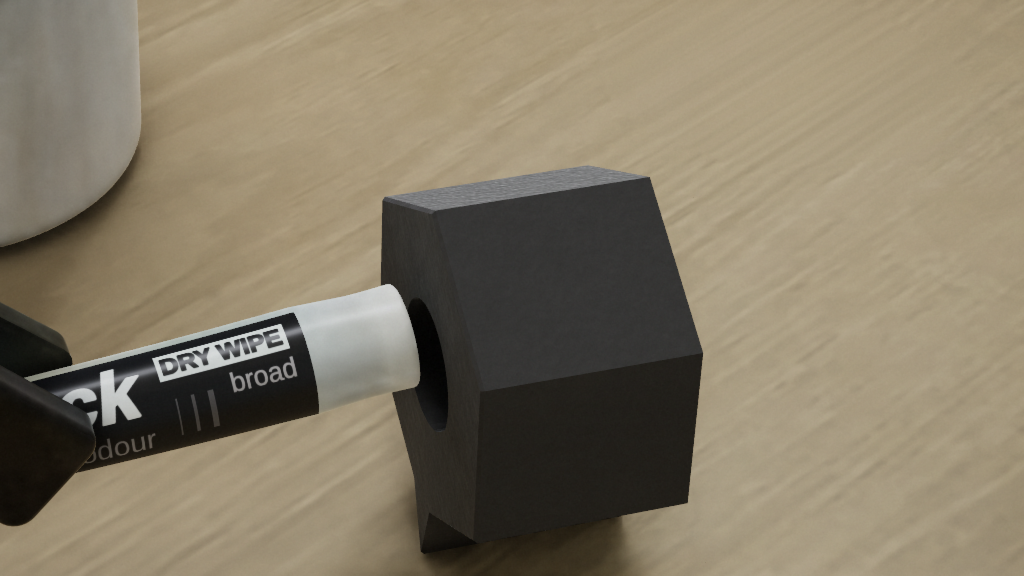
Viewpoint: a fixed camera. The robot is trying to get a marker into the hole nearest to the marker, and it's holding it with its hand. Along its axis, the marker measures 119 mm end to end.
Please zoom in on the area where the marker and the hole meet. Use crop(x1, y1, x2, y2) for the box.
crop(0, 16, 560, 576)
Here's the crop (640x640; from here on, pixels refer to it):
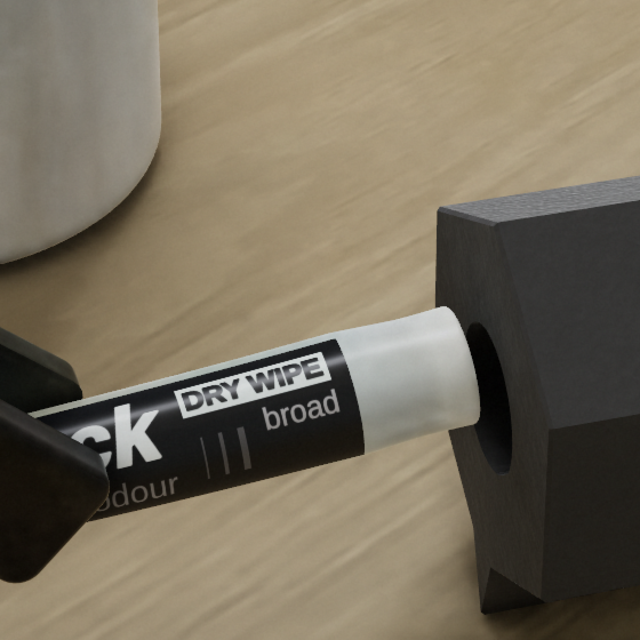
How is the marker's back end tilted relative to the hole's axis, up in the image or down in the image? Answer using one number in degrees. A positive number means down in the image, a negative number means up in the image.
4
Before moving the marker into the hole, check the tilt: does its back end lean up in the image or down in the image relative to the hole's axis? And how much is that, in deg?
Down, 4°
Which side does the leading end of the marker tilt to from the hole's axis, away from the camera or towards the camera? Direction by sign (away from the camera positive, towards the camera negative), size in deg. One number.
-2
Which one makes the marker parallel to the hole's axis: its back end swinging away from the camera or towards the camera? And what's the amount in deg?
Towards, 2°
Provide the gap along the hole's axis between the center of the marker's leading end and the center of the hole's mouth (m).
0.0037 m
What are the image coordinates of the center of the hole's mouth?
x=487, y=400
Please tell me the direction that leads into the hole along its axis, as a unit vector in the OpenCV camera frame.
[0.95, -0.16, 0.28]
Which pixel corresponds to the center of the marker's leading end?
x=461, y=365
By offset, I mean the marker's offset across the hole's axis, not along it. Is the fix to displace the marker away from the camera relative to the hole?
Yes
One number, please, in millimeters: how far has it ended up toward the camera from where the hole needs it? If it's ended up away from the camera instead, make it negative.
+2.7 mm
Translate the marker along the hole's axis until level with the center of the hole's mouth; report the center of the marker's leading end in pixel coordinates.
x=485, y=361
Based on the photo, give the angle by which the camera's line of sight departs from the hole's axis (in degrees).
76°
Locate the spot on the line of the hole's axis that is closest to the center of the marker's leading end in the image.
x=464, y=404
